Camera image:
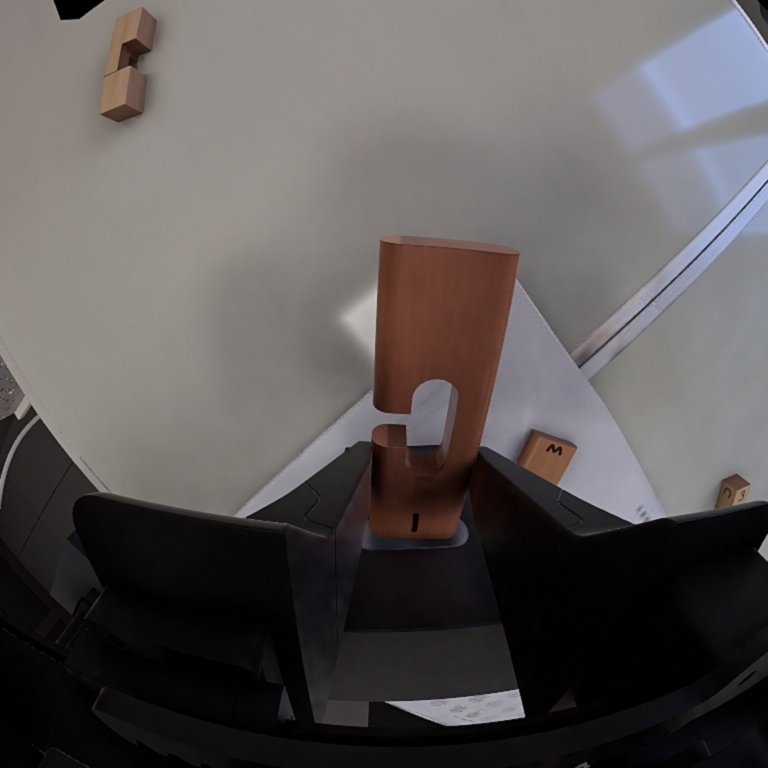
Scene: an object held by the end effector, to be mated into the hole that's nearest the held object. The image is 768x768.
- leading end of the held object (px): (412, 526)
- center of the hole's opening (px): (412, 532)
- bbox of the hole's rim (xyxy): [360, 517, 464, 548]
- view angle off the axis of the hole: 51°
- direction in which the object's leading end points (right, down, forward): [-0.05, 0.85, 0.53]
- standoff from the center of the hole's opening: 3.9 mm
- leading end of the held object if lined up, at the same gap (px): (412, 524)
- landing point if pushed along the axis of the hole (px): (412, 535)
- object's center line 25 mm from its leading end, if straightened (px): (412, 461)
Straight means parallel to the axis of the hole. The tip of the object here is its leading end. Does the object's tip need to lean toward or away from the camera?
It needs to lean toward the camera.
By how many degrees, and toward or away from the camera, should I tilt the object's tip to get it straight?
15 degrees, toward the camera.
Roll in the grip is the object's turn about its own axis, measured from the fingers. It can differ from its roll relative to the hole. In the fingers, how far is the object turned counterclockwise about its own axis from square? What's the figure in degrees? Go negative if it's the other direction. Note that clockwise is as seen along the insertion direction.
0
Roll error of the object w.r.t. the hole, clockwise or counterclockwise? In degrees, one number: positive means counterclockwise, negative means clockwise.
-1
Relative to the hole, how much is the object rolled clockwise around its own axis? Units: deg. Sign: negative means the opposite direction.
1
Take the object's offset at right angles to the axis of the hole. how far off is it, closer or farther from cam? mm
closer, 1.6 mm
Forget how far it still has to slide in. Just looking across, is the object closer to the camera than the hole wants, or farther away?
closer
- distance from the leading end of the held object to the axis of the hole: 1.6 mm
